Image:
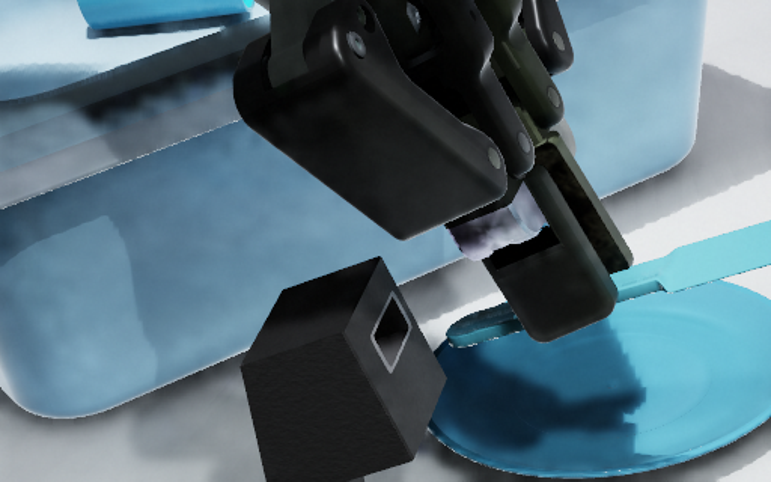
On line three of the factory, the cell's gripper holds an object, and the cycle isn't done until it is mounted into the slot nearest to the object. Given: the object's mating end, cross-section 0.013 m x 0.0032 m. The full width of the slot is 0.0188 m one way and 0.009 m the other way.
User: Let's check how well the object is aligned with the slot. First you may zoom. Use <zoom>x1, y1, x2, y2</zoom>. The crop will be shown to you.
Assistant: <zoom>350, 230, 580, 460</zoom>
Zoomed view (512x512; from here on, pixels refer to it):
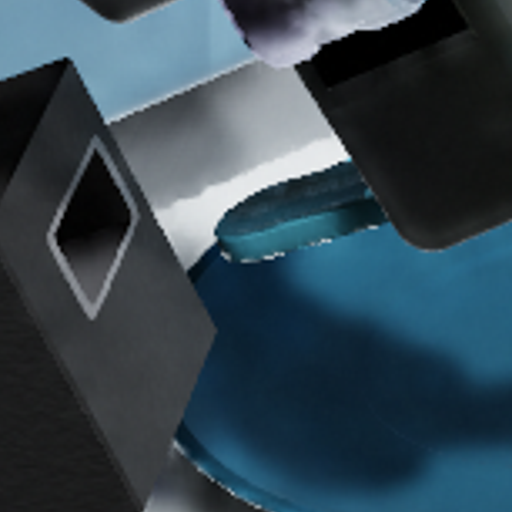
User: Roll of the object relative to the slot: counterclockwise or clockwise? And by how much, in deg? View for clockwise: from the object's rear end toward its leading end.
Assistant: Clockwise, 4°
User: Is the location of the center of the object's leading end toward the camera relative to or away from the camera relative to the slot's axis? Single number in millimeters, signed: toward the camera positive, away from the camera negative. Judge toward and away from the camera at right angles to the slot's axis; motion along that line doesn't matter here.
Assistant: -12.9
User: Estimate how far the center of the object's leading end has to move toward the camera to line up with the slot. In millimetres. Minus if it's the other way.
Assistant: 12.9
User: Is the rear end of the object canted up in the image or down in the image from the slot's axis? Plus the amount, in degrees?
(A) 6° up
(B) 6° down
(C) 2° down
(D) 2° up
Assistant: C
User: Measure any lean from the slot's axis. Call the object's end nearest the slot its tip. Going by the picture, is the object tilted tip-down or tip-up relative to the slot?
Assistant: tip-up
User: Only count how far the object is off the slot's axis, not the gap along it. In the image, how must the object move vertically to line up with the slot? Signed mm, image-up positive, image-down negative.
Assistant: +5.0 mm
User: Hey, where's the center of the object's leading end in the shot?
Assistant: (220, 235)
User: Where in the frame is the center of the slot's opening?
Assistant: (94, 226)
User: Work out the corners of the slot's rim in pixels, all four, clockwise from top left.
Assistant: (95, 145), (134, 216), (92, 310), (52, 236)
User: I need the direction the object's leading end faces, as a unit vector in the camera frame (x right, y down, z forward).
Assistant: [-0.87, 0.27, 0.40]
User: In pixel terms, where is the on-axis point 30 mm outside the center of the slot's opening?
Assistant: (353, 139)
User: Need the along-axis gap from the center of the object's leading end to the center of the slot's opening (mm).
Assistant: 7.5 mm
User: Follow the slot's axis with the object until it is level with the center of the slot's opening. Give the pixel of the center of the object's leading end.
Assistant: (157, 256)
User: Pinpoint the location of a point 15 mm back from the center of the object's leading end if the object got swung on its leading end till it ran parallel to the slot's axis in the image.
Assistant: (347, 193)
